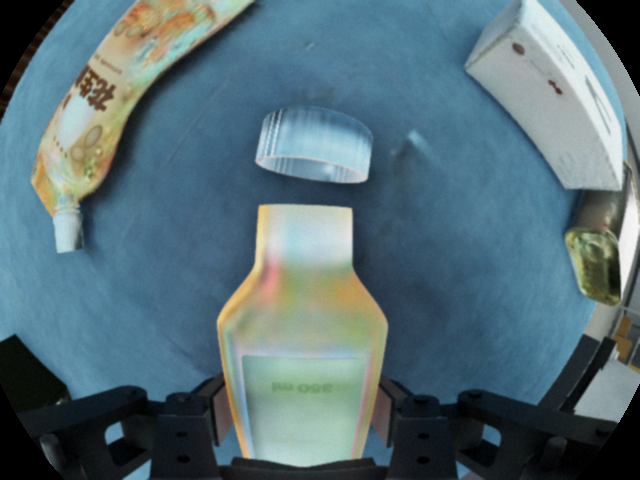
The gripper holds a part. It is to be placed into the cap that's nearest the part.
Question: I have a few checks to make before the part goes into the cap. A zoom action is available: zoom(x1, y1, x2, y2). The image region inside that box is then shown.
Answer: zoom(140, 50, 490, 400)
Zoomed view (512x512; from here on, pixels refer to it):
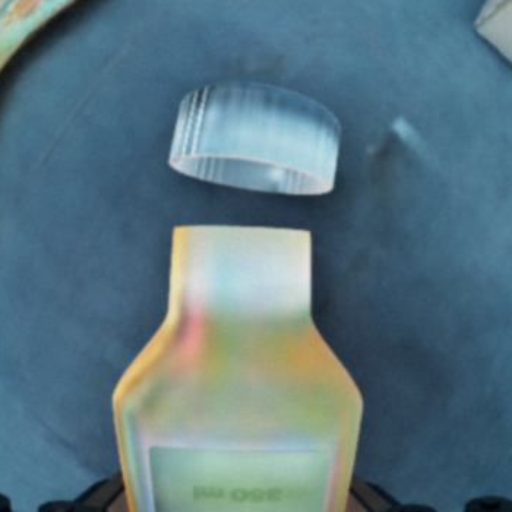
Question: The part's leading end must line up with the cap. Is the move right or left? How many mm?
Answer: 0.0 mm
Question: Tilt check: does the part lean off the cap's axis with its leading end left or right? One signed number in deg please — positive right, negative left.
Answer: -7
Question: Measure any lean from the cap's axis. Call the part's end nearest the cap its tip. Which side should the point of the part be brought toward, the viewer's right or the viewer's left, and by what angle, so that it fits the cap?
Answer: The viewer's right, 7°
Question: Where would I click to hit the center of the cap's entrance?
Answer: [250, 177]
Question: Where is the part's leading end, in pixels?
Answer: [242, 229]
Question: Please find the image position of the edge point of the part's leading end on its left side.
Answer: [174, 228]
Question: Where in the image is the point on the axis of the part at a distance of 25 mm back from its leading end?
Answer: [239, 330]
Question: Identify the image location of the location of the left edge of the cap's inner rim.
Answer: [176, 166]
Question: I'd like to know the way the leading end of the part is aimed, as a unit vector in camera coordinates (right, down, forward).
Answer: [0.04, -1.00, -0.09]
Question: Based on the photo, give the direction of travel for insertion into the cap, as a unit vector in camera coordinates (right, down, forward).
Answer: [0.16, -0.98, -0.09]
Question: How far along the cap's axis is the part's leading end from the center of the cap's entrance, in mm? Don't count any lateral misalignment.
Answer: 13.2 mm
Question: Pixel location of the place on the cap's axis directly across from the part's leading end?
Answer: [241, 229]
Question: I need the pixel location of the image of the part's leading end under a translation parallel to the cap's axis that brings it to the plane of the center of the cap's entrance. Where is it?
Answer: [250, 177]
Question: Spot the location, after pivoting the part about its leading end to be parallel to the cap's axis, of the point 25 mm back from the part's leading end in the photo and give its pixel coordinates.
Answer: [227, 329]
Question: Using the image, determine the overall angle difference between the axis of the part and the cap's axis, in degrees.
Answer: 7
